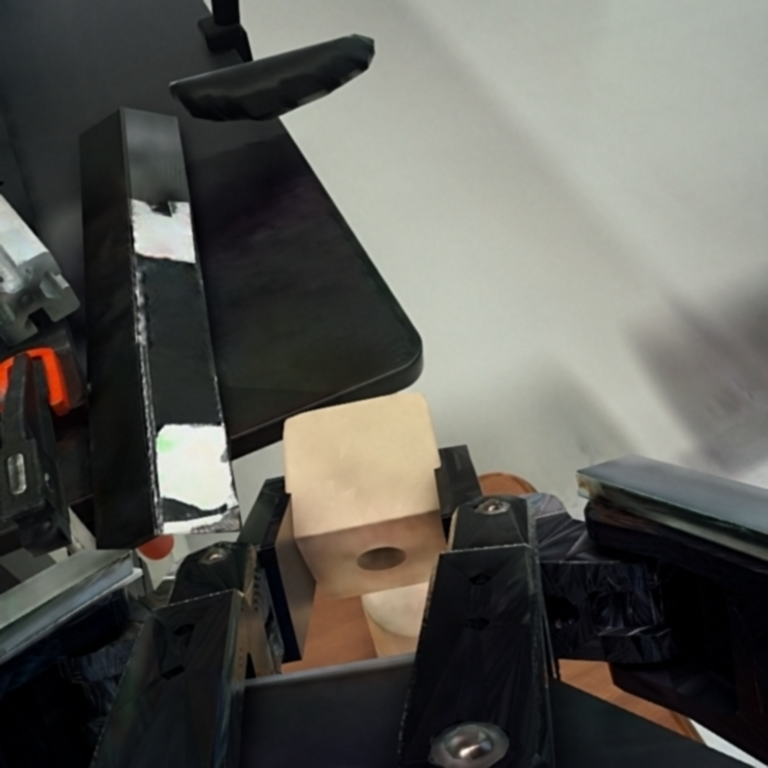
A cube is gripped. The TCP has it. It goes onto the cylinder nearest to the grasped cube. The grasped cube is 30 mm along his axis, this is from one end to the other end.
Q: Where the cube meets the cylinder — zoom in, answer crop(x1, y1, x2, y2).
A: crop(200, 438, 530, 768)
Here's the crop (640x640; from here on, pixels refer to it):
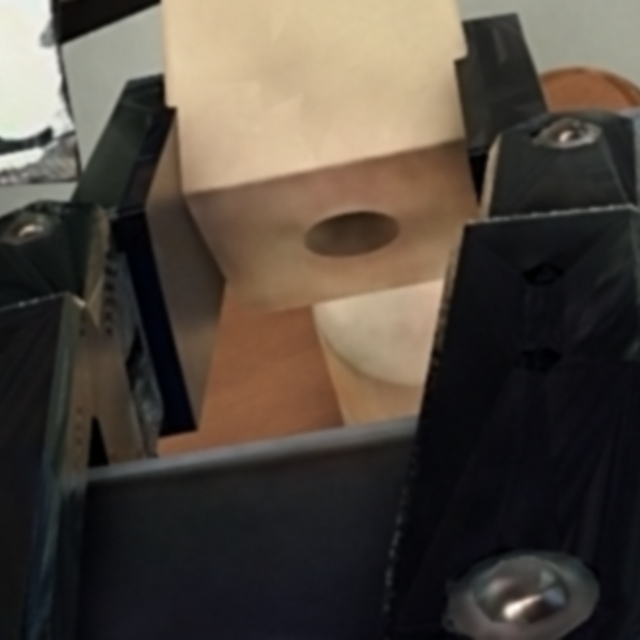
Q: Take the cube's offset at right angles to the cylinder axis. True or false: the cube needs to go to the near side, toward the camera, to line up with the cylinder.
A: False
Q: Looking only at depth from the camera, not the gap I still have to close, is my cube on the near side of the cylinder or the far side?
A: It's on the near side.
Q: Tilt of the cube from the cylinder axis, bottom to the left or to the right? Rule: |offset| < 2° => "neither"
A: right
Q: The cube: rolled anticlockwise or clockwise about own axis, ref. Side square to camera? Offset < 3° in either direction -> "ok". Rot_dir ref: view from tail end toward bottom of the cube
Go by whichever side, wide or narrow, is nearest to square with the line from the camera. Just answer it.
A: clockwise
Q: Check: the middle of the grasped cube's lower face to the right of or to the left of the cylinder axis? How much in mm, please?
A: 4.7 mm left
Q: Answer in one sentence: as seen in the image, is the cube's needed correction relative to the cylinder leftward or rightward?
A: Its needed correction is rightward.
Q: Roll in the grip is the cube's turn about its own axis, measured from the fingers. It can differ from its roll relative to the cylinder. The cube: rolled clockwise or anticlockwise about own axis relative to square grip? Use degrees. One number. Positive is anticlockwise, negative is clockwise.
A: +1
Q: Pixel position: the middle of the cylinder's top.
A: [413, 279]
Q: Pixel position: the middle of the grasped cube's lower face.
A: [358, 179]
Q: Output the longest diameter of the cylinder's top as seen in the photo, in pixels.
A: 212
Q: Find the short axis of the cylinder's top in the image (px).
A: 201
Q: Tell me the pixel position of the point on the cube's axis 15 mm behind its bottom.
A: [335, 115]
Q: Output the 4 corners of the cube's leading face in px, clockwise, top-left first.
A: [221, 99], [466, 51], [511, 269], [239, 320]
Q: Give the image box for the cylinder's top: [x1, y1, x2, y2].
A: [307, 182, 519, 384]
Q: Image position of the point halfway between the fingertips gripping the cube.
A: [340, 132]
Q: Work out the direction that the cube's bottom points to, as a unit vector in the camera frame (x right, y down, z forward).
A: [0.16, 0.60, 0.78]
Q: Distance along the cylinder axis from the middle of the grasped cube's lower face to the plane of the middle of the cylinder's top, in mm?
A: 41.0 mm
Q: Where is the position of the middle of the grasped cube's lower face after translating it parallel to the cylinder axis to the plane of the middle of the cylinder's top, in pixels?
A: [384, 316]
